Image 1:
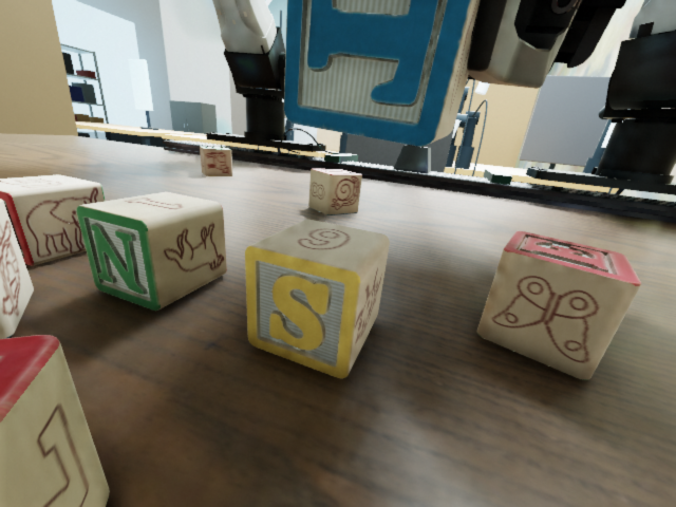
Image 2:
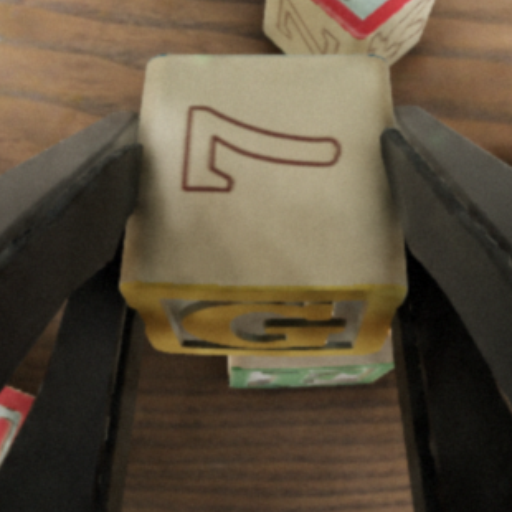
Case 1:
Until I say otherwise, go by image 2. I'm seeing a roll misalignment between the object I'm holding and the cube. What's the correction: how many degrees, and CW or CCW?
2.4° CCW

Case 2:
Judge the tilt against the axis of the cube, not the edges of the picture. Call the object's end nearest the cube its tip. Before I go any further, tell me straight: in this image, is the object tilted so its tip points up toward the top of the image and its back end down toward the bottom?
No

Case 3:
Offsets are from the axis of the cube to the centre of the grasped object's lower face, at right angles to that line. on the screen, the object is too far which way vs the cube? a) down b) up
a

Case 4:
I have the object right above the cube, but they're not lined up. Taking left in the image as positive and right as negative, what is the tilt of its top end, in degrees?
4.2°

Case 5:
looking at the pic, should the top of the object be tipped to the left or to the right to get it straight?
right

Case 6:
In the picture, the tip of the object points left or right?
right

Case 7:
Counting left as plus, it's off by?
9.6 mm

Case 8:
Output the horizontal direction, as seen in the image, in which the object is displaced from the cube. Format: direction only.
left

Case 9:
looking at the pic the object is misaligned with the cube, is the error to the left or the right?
to the left
